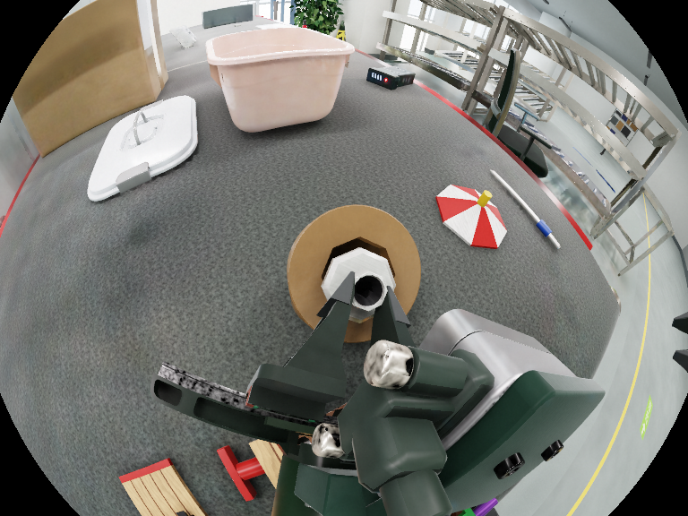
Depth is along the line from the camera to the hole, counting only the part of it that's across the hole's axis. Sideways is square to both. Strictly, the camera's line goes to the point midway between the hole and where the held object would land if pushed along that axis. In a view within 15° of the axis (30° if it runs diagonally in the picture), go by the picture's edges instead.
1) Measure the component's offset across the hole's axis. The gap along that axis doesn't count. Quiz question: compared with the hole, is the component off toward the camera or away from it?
Toward it
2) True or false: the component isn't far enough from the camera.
True
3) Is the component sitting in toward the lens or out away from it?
in
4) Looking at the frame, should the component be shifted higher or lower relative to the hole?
Higher
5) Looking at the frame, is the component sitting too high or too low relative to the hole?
Too low
